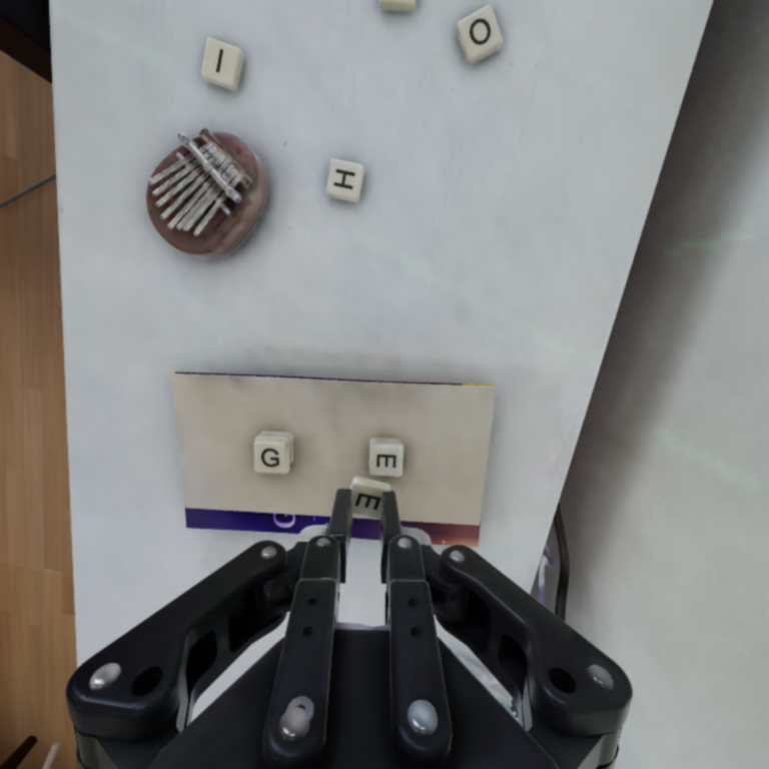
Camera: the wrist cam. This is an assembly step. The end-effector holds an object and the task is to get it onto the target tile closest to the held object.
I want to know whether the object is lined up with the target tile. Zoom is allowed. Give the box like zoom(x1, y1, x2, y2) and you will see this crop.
zoom(310, 420, 420, 530)
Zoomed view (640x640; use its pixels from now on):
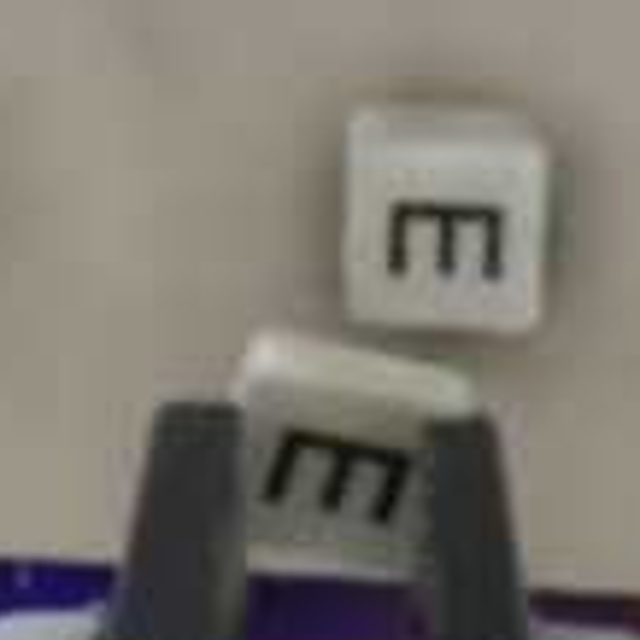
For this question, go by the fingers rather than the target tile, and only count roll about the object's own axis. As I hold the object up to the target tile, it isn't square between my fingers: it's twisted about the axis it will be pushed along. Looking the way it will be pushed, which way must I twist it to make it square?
Counterclockwise
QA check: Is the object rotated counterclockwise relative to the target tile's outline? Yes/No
No
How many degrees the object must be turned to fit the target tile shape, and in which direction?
15° counterclockwise
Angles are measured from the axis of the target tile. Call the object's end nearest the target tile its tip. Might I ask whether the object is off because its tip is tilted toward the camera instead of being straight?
Yes
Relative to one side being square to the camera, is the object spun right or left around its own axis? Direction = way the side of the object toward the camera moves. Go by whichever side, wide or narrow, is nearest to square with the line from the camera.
Right
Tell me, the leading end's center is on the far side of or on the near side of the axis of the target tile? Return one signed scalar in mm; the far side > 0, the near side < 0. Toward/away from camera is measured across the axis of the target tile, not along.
+6.8
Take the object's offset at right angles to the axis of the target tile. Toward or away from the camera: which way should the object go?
Toward the camera
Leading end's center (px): (334, 436)
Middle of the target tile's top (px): (444, 241)
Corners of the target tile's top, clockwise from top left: (349, 145), (547, 155), (538, 336), (344, 325)
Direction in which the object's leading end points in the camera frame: [-0.02, -0.38, 0.93]
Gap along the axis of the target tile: 27.4 mm
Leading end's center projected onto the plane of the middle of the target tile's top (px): (361, 292)
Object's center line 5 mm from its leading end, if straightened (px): (328, 467)
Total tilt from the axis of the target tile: 11°
